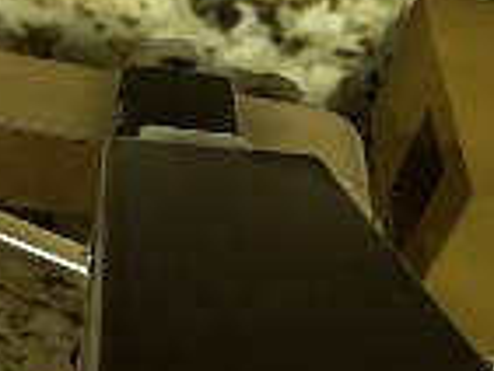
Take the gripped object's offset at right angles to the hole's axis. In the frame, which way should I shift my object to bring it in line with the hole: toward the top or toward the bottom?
top
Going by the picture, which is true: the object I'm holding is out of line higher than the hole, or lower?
lower
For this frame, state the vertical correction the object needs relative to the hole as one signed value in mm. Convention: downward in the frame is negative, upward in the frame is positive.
+4 mm
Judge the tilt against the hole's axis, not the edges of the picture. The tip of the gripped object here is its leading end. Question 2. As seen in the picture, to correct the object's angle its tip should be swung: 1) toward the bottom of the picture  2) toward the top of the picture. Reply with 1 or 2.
1
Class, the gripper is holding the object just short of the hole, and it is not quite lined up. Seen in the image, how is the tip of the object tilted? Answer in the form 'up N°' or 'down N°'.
up 2°
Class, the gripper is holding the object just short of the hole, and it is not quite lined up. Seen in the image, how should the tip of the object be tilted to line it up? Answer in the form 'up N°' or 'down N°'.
down 2°
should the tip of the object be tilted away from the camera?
no
